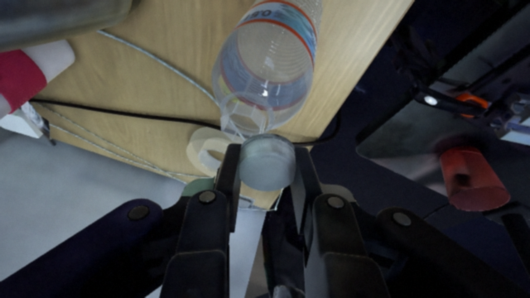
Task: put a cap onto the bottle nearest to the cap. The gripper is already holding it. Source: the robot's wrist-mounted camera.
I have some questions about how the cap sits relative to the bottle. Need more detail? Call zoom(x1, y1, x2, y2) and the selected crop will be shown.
zoom(190, 90, 350, 250)
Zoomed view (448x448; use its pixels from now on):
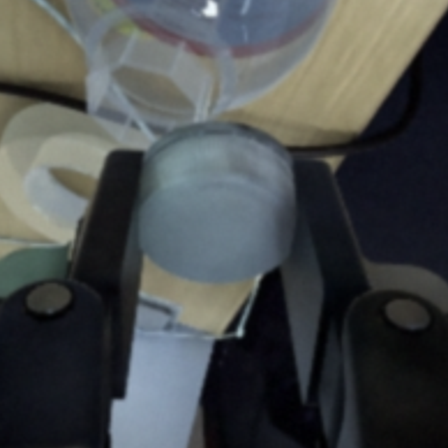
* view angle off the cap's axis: 44°
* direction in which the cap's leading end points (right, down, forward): [0.00, -0.67, 0.74]
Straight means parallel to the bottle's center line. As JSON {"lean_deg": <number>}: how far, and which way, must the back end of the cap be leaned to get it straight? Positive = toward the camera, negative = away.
{"lean_deg": -10}
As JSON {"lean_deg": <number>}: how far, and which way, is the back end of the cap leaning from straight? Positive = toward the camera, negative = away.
{"lean_deg": 10}
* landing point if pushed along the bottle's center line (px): (226, 147)
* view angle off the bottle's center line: 48°
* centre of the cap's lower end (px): (216, 183)
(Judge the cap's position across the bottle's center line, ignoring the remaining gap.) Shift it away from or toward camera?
Toward
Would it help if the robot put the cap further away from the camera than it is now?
No
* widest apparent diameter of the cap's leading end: 161 px
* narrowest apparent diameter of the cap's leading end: 117 px
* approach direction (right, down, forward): [0.22, -0.74, 0.64]
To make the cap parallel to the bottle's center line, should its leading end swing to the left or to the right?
right
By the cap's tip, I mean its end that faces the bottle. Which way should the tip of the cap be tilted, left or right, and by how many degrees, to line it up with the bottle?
Right, 10 degrees
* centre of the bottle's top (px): (143, 109)
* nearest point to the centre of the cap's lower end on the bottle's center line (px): (129, 144)
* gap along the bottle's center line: 0.009 m
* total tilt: 14°
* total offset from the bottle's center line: 0.017 m
